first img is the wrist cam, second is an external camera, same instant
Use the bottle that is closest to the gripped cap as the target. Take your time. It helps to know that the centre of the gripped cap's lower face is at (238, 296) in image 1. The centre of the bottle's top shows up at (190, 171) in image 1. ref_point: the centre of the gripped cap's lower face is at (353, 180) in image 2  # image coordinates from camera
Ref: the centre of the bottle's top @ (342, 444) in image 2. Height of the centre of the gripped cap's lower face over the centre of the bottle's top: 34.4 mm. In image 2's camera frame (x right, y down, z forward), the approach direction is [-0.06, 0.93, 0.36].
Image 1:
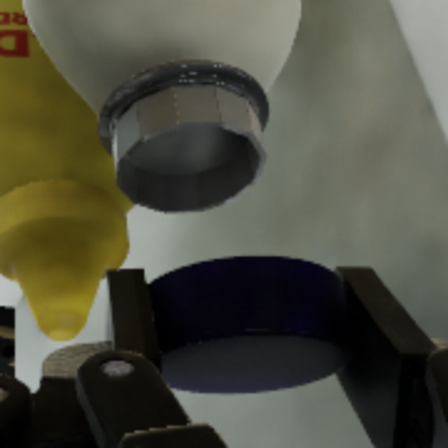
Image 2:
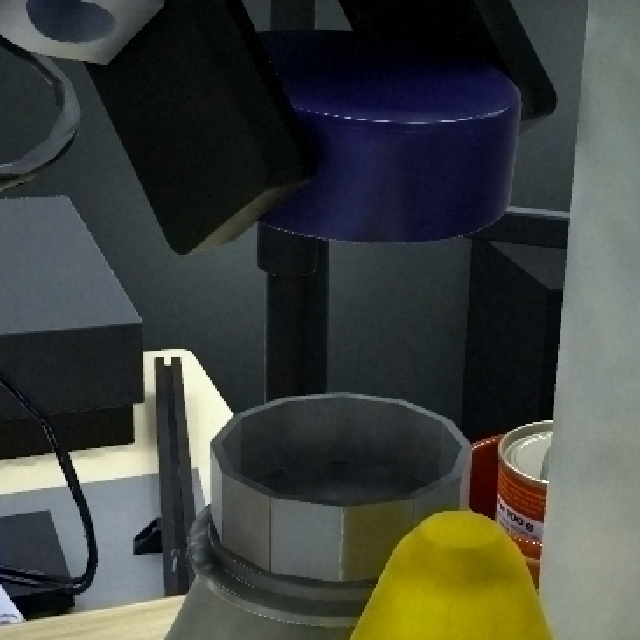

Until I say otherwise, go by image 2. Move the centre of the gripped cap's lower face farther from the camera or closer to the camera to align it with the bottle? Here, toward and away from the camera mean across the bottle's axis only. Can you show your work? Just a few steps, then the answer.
Image 2: leading end at (353, 180), bottle at (342, 444)
Image 1: leading end at (238, 296), bottle at (190, 171)
Let g be the gap along the axis, d the offset away from image 2's camera, and s the offset to the right in image 2
s ≈ 0.5 mm
In image 2 it looks 33.6 mm out along the axis: 0.9 g + 0.43 d = 33.6
In image 1 it looks 5.3 mm across the axis (right is positive): 0.85 d + 0.53 s = 5.3
Solving: g = 34.5 mm, d = 5.9 mm
Answer: Closer
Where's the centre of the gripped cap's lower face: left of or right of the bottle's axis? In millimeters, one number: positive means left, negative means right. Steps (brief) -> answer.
Leading end at (353, 180), bottle at (342, 444)
Gap along the axis ≈ 34.4 mm
Pushed straight on, it lands at (347, 425)
Its miss has a component of 4.0 px right
Scale that way ≈ 7.46 px/mm
Offset = 4.0 / 7.46 = 0.5 mm
Answer: -0.5
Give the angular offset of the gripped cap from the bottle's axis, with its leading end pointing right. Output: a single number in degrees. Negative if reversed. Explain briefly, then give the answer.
Leading end at (353, 180)
10 mm back along its center line: (360, 104)
If it were straight, that would be at (355, 101)
The difference has a component of 5.2 px right
At about 8.1 px/mm, that's 5.2 / 8.1 = 0.6 mm
Its tail end leans asin(0.6 / 10) = 3° that way, so its leading end points left
Answer: -3
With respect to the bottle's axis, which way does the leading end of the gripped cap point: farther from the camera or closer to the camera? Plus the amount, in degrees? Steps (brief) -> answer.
If it were straight, the gripped cap would be seen about 76° from end-on
It's seen about 69° from end-on
Its tail end leans 76 - 69 = 7° closer to the camera, so its leading end points farther from the camera
Answer: Farther, 7 degrees
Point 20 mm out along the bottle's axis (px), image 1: (203, 246)
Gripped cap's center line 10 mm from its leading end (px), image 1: (244, 345)
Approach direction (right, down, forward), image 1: [-0.07, -0.78, 0.62]
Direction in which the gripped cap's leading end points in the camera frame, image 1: [-0.02, -0.86, 0.51]
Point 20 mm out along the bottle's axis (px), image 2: (346, 301)
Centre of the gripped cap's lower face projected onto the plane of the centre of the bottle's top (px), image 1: (213, 160)
